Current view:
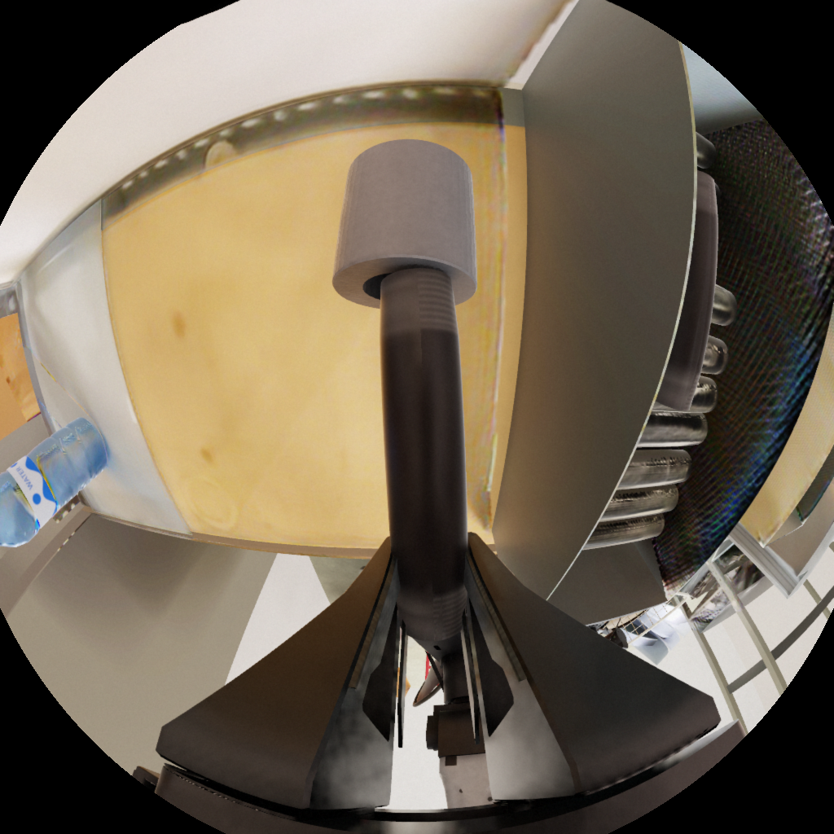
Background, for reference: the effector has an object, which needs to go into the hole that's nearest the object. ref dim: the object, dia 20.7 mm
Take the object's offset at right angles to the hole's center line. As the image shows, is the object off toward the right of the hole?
Yes
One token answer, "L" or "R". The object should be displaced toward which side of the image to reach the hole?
L
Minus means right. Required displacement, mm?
3 mm
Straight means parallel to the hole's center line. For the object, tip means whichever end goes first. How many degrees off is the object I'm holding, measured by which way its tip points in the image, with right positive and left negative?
-4°
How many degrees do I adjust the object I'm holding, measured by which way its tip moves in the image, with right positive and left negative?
4°
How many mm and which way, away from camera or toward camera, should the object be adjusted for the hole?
8 mm away from the camera.
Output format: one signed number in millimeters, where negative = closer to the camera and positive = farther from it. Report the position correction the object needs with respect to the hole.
8
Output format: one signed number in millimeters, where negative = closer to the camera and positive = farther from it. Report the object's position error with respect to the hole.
-8
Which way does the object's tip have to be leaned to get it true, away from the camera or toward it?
Toward
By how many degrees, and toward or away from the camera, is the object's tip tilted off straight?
2 degrees, away from the camera.
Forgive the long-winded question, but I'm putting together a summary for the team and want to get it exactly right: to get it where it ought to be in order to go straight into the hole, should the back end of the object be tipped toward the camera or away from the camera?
Away
